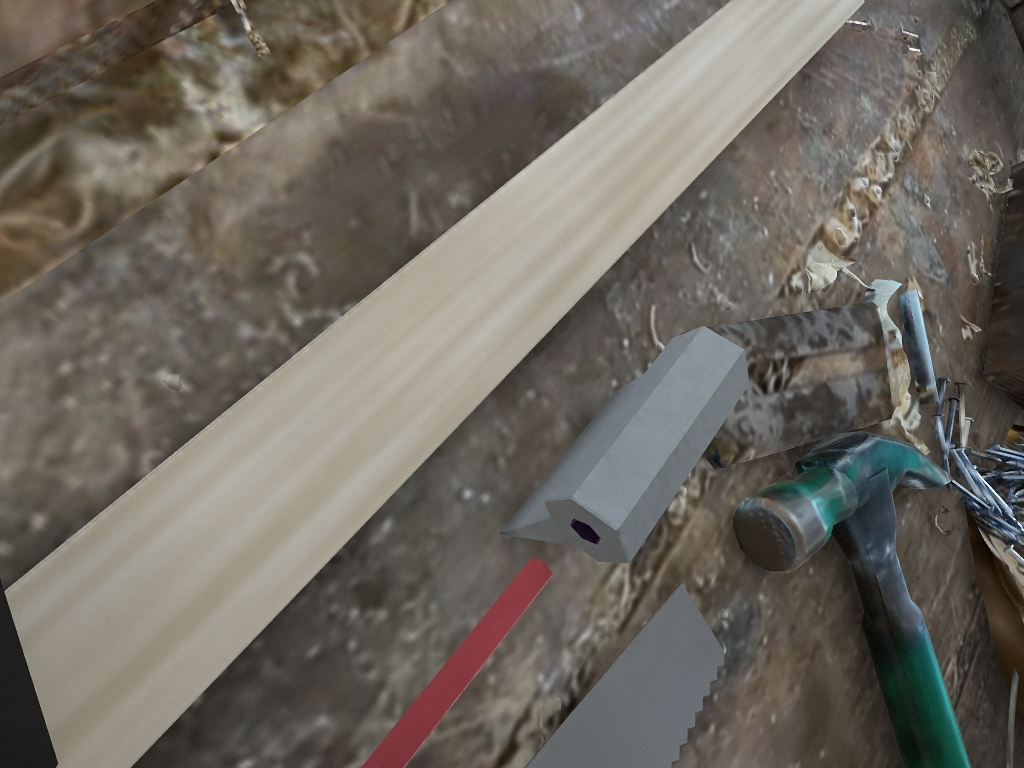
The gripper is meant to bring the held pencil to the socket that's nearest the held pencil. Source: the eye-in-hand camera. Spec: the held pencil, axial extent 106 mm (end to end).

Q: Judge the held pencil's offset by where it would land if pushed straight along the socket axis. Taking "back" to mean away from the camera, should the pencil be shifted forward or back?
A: forward
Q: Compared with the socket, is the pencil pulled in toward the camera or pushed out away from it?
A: Pushed out
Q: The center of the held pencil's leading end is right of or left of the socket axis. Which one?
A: left
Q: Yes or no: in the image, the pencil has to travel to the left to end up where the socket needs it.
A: No
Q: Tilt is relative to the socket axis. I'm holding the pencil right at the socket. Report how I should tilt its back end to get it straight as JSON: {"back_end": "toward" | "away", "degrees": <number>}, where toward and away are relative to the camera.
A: {"back_end": "away", "degrees": 8}
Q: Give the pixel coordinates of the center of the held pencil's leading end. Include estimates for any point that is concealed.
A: (540, 568)
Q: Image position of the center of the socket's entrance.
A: (585, 531)
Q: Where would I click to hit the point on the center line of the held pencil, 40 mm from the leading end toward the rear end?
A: (404, 740)
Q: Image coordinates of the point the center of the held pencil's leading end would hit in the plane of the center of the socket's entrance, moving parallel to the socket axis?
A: (572, 525)
